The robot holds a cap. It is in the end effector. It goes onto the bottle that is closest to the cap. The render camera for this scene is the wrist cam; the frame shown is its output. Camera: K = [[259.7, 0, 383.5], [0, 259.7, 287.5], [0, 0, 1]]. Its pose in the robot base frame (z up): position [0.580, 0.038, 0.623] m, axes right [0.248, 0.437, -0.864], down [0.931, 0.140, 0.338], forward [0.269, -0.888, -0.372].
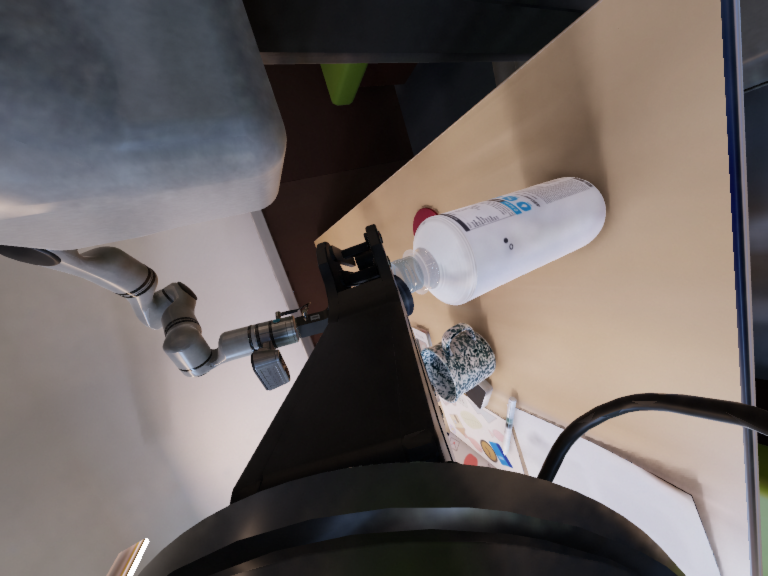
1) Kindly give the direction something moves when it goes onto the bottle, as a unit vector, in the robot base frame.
[0.00, 0.00, -1.00]
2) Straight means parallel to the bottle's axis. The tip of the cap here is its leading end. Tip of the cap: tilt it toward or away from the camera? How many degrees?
Toward, 8°
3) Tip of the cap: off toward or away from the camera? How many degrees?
Away, 8°
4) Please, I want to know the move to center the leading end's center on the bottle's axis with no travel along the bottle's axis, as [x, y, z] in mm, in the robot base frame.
[-8.4, -6.9, 0.0]
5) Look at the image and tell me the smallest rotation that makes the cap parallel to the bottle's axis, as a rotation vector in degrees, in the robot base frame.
[9, -3, 0]
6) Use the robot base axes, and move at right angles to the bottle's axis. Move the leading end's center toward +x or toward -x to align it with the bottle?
-x
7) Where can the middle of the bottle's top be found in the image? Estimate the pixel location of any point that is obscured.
[395, 279]
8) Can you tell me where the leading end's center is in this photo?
[397, 295]
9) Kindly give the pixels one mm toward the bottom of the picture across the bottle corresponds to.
1.5
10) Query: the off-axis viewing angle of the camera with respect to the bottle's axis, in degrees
65
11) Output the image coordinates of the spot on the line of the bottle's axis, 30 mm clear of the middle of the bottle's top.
[355, 295]
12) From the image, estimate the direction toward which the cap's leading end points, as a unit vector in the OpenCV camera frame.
[0.77, -0.40, 0.49]
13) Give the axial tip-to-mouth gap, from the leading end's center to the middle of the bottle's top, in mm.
4.4
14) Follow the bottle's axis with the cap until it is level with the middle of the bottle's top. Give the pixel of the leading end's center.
[403, 292]
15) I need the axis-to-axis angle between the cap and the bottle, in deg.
9
